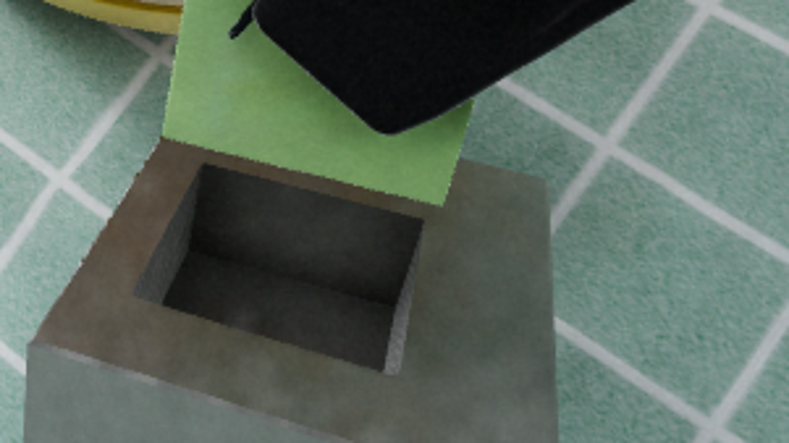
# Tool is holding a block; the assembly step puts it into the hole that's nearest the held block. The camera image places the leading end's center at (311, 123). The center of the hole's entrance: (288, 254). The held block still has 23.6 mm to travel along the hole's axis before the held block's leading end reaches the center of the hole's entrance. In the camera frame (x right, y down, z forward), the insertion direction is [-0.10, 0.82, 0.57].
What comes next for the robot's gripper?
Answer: Swing the block's back end 8 deg towards the camera, pivoting on its leading end. Turn it 4 deg clockwise, as seen from its back end. Move the block 1 mm away from the camera. Then push it straight in.
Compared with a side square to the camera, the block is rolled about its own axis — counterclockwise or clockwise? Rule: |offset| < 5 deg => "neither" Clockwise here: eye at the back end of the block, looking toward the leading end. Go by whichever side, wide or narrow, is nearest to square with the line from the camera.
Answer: neither
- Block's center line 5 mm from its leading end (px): (320, 89)
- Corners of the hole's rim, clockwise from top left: (202, 160), (424, 220), (400, 378), (129, 296)
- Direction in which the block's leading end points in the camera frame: [-0.14, 0.88, 0.45]
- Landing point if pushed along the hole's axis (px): (280, 258)
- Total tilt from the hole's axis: 8 deg
